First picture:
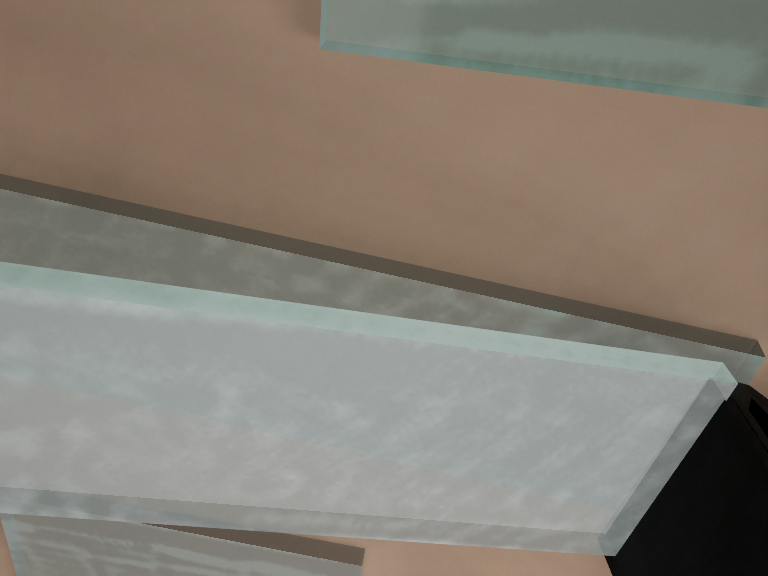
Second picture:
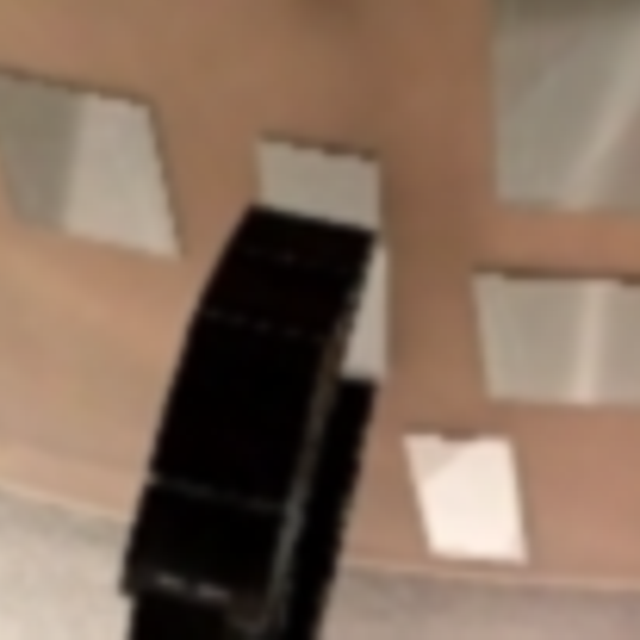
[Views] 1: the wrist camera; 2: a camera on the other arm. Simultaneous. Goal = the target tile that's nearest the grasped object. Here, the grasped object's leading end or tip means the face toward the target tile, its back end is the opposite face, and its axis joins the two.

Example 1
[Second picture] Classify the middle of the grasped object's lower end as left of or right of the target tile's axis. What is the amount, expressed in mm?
3 mm right
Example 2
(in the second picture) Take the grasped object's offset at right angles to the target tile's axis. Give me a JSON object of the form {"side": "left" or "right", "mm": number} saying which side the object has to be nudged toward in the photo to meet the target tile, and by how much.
{"side": "left", "mm": 3}
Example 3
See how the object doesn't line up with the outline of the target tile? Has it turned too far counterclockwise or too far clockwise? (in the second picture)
clockwise
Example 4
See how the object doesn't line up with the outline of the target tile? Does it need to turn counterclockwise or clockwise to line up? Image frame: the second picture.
counterclockwise
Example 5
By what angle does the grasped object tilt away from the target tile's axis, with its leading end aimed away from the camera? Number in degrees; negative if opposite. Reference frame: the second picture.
-12
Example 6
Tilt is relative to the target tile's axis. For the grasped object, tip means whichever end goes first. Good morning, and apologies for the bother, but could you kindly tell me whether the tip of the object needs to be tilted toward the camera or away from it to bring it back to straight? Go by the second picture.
Away
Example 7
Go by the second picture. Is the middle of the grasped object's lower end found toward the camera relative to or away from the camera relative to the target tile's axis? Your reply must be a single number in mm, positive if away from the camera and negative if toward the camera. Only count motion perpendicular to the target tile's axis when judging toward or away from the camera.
-3
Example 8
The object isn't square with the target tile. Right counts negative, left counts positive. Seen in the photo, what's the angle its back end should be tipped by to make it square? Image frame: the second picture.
5°
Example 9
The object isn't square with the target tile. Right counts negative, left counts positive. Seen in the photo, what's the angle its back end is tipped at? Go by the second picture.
-5°
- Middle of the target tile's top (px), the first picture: (339, 365)
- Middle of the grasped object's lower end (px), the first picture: (300, 416)
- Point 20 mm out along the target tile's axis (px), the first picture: (299, 510)
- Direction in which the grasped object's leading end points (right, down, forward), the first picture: [-0.10, -0.58, 0.81]
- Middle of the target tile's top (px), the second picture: (324, 268)
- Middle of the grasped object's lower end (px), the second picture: (327, 301)
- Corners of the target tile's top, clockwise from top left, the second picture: (255, 137), (379, 159), (387, 377), (278, 356)
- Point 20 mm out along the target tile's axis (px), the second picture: (303, 327)
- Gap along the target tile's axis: 12 mm
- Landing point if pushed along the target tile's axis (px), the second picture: (340, 265)
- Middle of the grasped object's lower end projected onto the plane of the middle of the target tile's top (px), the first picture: (325, 336)
